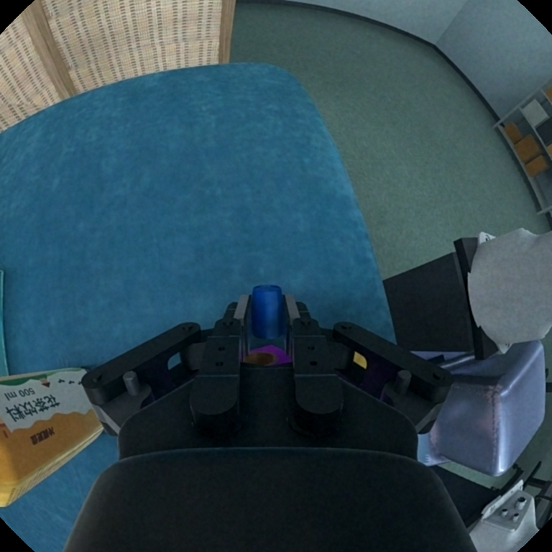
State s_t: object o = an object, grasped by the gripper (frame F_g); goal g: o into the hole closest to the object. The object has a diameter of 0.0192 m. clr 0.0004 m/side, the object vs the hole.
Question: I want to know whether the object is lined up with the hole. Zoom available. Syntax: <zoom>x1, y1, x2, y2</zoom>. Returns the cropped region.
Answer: <zoom>200, 260, 330, 390</zoom>
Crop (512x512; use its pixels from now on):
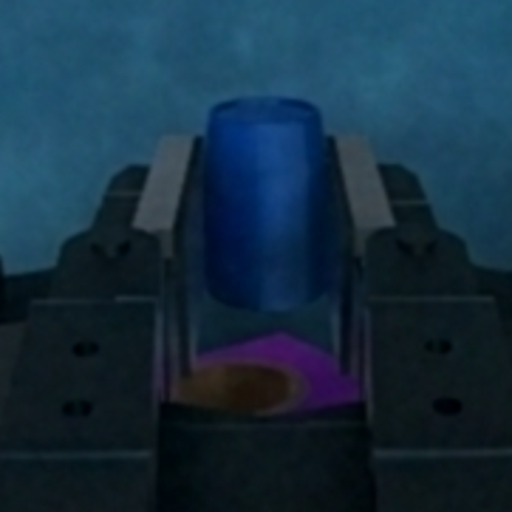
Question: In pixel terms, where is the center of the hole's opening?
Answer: (234,387)
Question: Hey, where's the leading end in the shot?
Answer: (266,286)
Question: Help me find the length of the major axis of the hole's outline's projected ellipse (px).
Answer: 121
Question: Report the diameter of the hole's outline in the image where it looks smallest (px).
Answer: 50
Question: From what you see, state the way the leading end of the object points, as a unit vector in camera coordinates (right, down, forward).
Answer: [0.00, 0.98, 0.20]
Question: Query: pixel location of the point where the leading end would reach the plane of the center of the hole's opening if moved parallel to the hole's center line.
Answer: (269,394)
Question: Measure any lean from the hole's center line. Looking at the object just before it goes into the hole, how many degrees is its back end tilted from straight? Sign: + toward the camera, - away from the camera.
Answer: +5.3°
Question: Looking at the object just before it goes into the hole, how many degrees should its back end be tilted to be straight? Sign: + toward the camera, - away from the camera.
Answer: -5.3°
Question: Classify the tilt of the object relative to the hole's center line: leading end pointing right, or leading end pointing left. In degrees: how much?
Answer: 0.6° left
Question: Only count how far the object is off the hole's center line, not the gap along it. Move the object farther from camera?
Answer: Yes
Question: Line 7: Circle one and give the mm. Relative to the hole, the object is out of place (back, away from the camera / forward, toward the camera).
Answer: Forward, toward the camera, 3.1 mm
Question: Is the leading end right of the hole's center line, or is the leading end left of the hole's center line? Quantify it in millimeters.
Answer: 5.7 mm right
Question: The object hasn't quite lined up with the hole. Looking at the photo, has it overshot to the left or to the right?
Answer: It has overshot to the right.
